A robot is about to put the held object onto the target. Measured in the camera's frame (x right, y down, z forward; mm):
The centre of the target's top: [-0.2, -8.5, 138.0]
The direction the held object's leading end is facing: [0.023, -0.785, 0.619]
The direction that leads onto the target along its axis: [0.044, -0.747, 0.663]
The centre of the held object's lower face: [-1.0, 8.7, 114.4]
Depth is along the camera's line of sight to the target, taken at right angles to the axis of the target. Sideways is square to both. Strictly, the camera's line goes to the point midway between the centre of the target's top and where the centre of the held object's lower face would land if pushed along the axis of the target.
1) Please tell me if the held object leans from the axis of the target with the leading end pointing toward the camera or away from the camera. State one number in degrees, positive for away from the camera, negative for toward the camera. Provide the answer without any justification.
-3
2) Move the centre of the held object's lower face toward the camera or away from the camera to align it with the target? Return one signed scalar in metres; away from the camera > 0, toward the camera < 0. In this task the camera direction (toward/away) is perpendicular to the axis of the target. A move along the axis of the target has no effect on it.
0.006
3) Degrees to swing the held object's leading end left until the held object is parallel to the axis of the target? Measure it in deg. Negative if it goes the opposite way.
-1
